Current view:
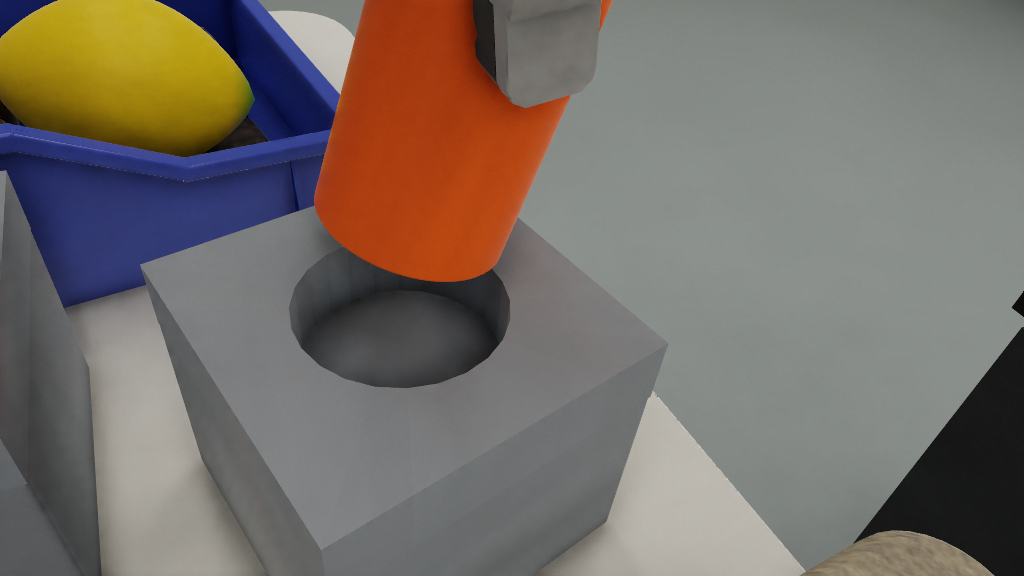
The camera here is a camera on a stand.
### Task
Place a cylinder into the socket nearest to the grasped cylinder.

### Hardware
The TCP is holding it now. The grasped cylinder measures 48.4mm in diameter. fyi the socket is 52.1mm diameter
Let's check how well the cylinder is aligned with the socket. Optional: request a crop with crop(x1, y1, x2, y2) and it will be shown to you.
crop(180, 0, 700, 520)
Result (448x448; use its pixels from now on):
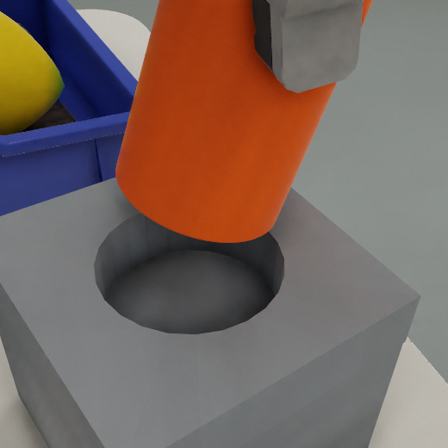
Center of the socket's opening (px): (191, 261)
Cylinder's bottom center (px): (198, 191)
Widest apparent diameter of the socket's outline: 190 px
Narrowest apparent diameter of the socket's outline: 131 px
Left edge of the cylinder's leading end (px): (115, 170)
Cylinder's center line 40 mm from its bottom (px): (242, 66)
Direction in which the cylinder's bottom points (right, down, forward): [-0.36, 0.76, 0.54]
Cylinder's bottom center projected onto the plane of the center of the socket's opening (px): (198, 216)
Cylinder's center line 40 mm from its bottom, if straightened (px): (198, 64)
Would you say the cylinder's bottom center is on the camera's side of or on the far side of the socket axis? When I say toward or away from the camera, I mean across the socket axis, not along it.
Far side
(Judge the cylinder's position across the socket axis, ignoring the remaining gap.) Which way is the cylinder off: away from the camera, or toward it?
away
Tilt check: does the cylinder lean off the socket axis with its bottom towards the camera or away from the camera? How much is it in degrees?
Towards, 5.4 deg
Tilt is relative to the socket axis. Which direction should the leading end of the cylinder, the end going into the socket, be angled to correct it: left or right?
right
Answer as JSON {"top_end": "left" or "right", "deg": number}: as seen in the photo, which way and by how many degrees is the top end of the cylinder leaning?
{"top_end": "right", "deg": 16.2}
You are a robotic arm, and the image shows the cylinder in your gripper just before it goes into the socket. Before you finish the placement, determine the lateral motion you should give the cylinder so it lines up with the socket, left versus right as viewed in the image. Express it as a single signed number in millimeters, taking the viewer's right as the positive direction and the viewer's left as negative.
-2.0 mm
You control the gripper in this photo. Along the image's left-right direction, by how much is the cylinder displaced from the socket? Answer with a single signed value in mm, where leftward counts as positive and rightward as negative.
-2.0 mm
